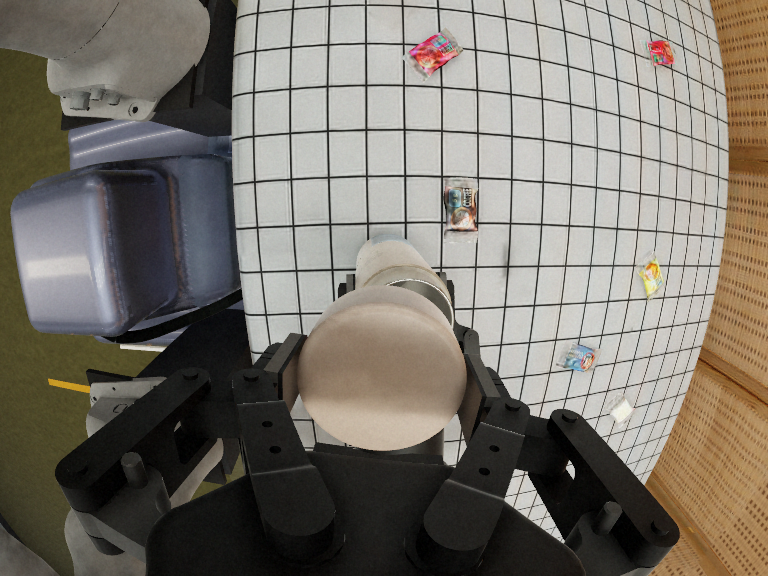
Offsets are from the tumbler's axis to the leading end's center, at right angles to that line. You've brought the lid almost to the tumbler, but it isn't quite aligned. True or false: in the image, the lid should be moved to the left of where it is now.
False
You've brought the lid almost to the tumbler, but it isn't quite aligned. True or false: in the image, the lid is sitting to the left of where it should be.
True
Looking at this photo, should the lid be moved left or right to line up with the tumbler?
It should be moved right.
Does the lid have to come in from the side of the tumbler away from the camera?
No
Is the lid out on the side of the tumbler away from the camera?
No
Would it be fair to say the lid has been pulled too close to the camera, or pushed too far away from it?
pulled
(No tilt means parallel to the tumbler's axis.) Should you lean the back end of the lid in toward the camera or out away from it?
away
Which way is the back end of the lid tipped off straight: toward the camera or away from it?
The back end is tipped toward the camera.
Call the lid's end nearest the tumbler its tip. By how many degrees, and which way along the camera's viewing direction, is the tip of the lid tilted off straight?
3° away from the camera
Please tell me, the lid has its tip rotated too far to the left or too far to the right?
Too far to the right.
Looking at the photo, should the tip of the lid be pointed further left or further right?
It should be pointed further left.
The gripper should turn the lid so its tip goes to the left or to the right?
So the tip goes to the left.
